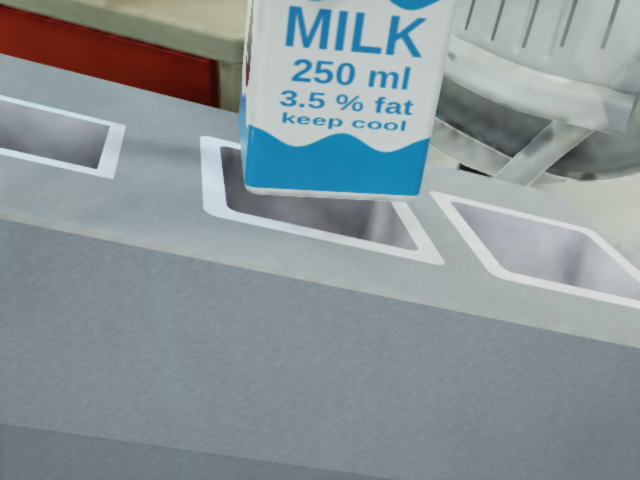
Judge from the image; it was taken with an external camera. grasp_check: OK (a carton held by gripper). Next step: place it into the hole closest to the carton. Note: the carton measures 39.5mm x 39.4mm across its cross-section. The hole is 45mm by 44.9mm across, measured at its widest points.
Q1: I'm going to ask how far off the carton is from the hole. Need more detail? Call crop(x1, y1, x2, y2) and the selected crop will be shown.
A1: crop(180, 0, 520, 340)
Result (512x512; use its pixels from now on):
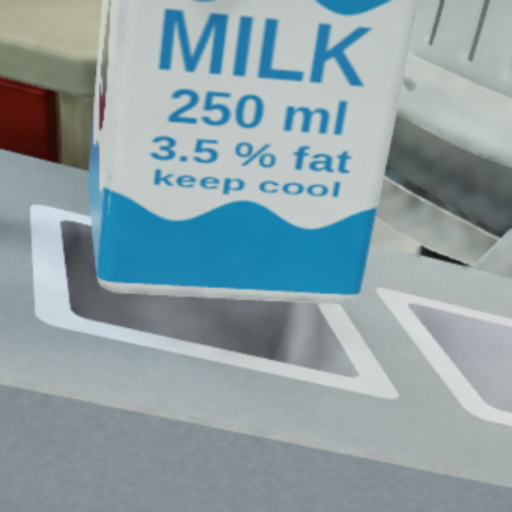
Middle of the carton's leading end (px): [213, 250]
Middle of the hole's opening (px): [200, 292]
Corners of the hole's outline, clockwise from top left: [59, 217], [299, 275], [364, 380], [71, 315]
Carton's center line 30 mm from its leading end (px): [238, 64]
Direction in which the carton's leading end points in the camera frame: [-0.12, 0.87, 0.47]
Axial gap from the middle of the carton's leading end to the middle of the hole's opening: 7.4 mm
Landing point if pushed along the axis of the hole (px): [200, 292]
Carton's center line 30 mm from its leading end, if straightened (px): [271, 67]
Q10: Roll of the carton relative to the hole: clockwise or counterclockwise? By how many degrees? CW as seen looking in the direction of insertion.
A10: 0 degrees
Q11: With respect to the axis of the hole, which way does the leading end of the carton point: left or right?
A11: Right
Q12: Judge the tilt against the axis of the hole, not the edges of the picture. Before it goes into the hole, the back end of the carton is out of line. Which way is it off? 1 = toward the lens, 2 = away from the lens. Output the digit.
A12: 1
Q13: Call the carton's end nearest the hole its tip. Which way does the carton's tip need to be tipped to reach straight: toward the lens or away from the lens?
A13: Toward the lens, by 7°.
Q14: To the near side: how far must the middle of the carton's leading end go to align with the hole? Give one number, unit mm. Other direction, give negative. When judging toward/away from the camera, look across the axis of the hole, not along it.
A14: +0.1
